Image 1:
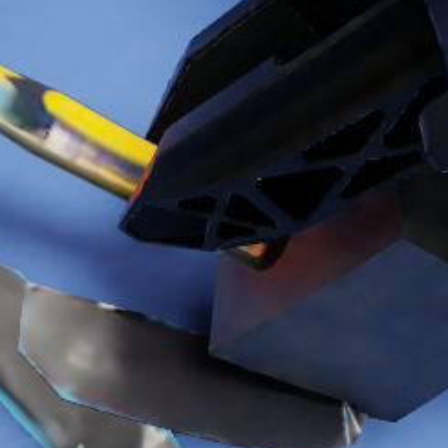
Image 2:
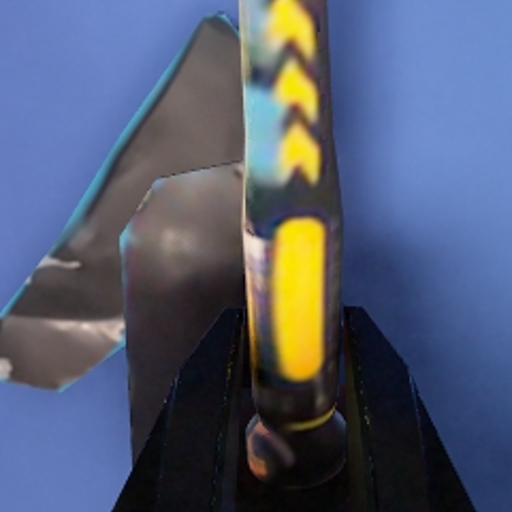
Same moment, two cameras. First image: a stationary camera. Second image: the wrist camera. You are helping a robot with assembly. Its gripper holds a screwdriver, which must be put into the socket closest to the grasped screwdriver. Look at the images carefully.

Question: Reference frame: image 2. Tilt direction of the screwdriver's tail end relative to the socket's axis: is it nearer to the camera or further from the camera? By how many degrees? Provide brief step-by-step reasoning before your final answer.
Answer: If it were straight, the screwdriver would be seen about 37° from end-on
It's seen about 40° from end-on
Its tail end leans 40 - 37 = 3° further from the camera, so its leading end points nearer to the camera
So: 3 degrees further
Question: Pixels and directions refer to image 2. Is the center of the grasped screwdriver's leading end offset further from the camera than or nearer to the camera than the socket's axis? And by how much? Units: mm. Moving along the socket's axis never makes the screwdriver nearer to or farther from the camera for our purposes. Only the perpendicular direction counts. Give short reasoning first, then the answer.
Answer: Image 2: leading end at [297, 457], socket at [297, 474]
Image 1: leading end at [257, 232], socket at [269, 228]
Let g be the gap along the axis, d the offset away from image 2's camera, and s the offset to the right in image 2
s ≈ 0.1 mm
In image 2 it looks 2.9 mm out along the axis: 0.59 g + 0.81 d = 2.9
In image 1 it looks 2.0 mm out along the axis: 0.87 g + 0.33 d + 0.37 s = 2.0
Solving: g = 1.2 mm, d = 2.7 mm
So: 2.7 mm further
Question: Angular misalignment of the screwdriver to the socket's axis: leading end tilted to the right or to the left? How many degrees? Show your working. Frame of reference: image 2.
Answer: Leading end at [297, 457]
50 mm back along its center line: [290, 238]
If it were straight, that would be at [284, 245]
The difference has a component of 7.0 px to the right
At about 6.24 px/mm, that's 7.0 / 6.24 = 1.1 mm
Its tail end leans asin(1.1 / 50) = 1° that way, so its leading end points to the left
So: 1 degree left
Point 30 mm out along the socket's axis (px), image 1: [159, 170]
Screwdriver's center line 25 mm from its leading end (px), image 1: [165, 186]
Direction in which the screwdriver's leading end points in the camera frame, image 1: [0.84, 0.48, 0.26]
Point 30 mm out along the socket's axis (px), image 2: [290, 356]
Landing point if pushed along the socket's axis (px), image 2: [297, 461]
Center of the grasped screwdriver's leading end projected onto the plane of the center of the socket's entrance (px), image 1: [261, 234]
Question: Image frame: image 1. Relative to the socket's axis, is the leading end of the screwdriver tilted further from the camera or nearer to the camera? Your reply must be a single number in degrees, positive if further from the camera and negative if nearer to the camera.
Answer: -2
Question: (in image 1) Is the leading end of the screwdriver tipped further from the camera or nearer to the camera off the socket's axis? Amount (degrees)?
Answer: 2 degrees nearer
